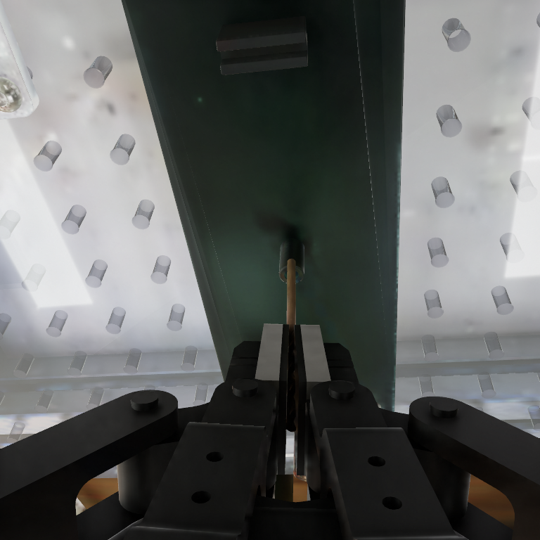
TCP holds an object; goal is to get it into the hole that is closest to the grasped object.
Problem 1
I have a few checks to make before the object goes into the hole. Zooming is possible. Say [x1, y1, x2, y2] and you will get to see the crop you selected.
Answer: [200, 190, 350, 340]
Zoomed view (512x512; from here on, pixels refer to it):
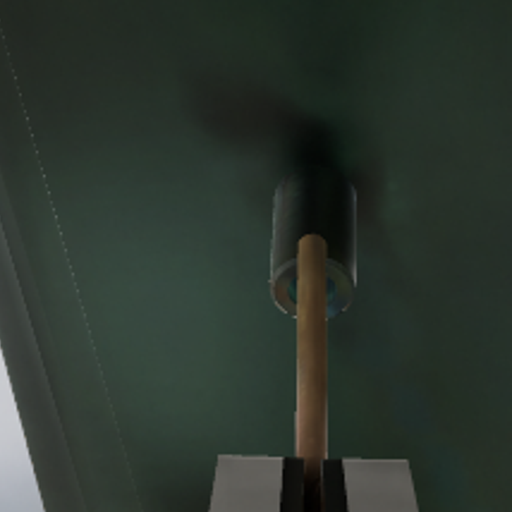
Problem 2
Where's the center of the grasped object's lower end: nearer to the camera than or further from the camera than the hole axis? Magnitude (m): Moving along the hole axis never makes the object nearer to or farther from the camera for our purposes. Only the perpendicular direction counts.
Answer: nearer, 0.0081 m
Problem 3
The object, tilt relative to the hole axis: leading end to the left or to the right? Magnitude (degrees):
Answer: left, 1°
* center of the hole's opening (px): (312, 291)
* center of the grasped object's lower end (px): (312, 243)
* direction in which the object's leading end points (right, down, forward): [0.03, -0.65, 0.76]
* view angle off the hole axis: 41°
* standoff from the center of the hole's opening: 0.0029 m
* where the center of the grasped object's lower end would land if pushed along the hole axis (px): (312, 222)
